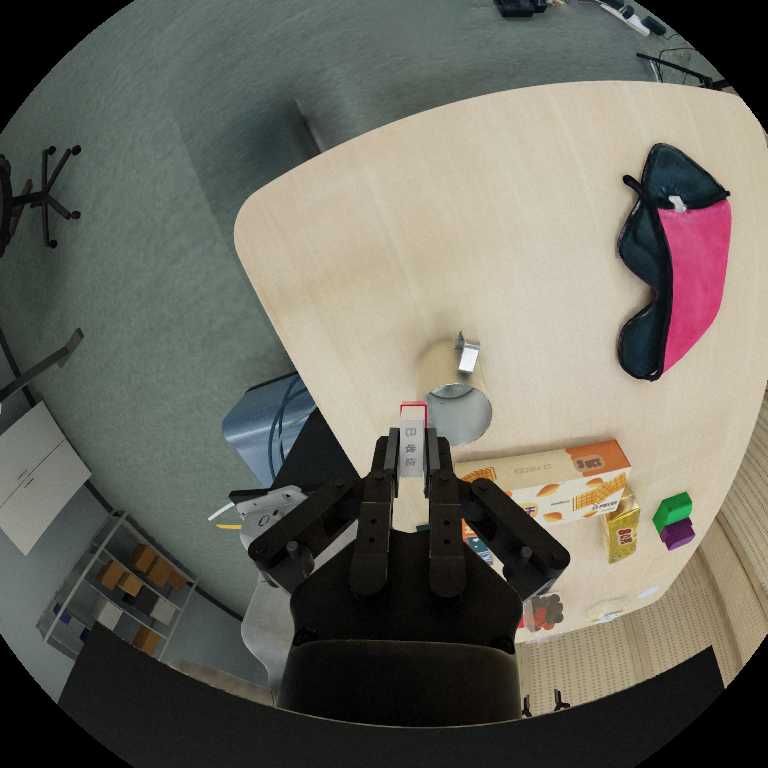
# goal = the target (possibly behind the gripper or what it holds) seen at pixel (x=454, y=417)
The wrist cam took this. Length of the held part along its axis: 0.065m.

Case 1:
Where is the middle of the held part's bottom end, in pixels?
[414, 426]

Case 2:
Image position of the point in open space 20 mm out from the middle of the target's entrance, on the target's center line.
[455, 433]

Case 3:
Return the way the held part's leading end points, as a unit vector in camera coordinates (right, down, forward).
[0.12, -0.06, 0.99]

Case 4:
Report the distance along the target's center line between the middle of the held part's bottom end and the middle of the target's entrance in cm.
2.12 cm

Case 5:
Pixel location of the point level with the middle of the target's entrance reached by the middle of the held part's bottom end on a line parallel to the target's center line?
[415, 410]

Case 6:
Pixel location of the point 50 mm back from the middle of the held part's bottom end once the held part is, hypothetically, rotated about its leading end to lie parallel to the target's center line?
[409, 475]

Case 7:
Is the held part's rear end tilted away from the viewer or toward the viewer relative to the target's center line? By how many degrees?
toward, 26°

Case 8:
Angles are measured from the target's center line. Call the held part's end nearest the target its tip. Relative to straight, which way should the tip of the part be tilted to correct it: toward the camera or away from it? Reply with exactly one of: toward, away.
toward

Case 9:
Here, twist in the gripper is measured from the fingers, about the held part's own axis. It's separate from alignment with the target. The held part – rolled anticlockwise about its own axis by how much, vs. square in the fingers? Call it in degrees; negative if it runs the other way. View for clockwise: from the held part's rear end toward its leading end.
1

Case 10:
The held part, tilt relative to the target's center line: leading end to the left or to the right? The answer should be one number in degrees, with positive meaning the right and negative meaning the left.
-3

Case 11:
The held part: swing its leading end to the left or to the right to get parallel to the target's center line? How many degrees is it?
right, 3°

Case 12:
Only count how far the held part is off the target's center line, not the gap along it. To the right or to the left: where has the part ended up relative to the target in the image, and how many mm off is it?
To the left, 30.7 mm

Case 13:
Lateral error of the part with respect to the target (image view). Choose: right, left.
Left

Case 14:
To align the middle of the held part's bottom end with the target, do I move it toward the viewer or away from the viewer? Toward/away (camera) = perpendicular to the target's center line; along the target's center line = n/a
away

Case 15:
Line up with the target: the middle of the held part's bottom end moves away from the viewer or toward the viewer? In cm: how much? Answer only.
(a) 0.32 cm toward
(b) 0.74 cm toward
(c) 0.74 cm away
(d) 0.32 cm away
c
